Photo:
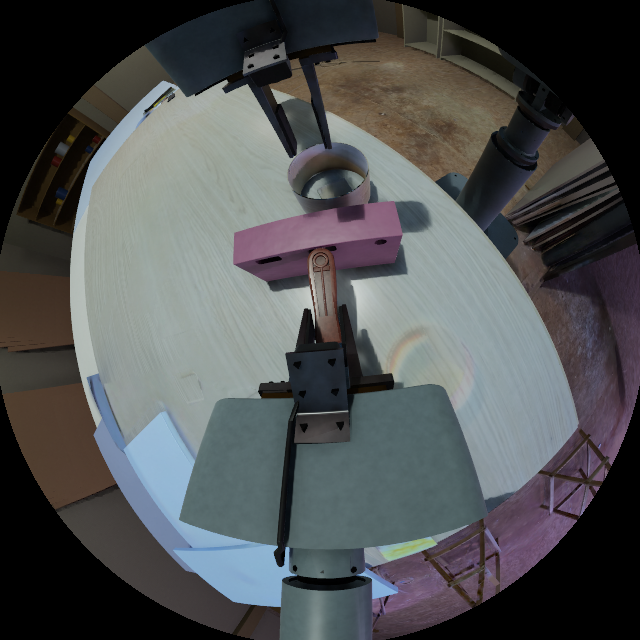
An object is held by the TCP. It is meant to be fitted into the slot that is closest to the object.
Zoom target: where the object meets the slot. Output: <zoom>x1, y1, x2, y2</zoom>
<zoom>250, 220, 370, 340</zoom>
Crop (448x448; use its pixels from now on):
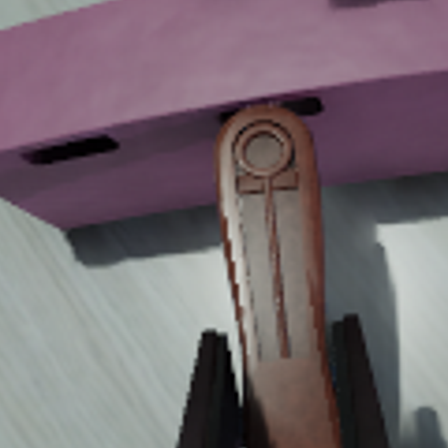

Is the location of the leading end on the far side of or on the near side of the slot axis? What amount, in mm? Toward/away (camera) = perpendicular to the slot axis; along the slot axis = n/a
Can't tell exactly from this view: somewhere between 13.0 mm to the near side and 1.0 mm to the near side. I'd look again from closer, or from another side.

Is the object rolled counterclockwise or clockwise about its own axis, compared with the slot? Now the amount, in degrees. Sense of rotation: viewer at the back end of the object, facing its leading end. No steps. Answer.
Clockwise, 7°
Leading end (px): [260, 109]
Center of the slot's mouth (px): [269, 112]
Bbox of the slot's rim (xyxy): [214, 97, 324, 127]
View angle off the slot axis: 67°
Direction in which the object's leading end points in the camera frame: [-0.09, -0.99, 0.10]
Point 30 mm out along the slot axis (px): [279, 211]
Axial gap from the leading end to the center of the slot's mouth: 0.2 mm
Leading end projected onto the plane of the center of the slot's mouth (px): [260, 108]
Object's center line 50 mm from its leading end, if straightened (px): [276, 280]
